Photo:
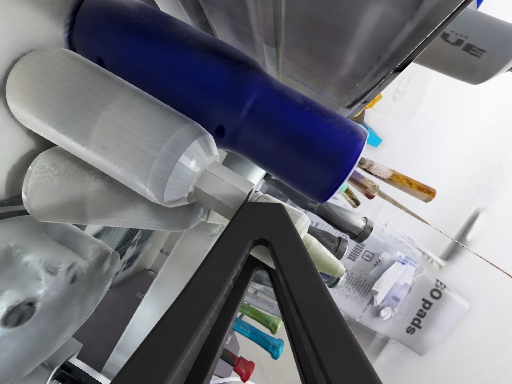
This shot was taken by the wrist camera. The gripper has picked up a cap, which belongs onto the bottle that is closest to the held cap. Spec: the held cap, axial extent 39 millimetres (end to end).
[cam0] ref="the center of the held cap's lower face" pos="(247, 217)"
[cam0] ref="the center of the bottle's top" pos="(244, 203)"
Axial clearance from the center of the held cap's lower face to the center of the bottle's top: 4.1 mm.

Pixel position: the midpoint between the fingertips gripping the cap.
(263, 219)

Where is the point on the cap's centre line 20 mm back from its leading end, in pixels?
(293, 242)

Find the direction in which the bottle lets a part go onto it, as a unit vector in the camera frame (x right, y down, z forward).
[-0.86, -0.51, 0.07]

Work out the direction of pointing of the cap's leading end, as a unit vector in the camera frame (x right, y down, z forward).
[-0.85, -0.43, 0.31]

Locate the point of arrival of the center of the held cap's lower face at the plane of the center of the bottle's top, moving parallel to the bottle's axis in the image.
(238, 211)

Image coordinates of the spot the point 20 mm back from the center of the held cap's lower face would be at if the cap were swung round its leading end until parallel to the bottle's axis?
(292, 243)

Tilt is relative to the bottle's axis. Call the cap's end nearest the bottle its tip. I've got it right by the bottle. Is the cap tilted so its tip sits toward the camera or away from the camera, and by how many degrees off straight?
Tip away from the camera, 15°

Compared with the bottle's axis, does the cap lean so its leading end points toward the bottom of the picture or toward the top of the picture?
down

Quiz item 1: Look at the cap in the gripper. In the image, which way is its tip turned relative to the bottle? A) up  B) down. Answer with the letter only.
B

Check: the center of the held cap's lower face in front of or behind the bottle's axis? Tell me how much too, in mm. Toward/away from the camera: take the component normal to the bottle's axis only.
Hard to tell from this view: probably between 11 mm in front and 7 mm behind. I'd look again from closer, or from another side.
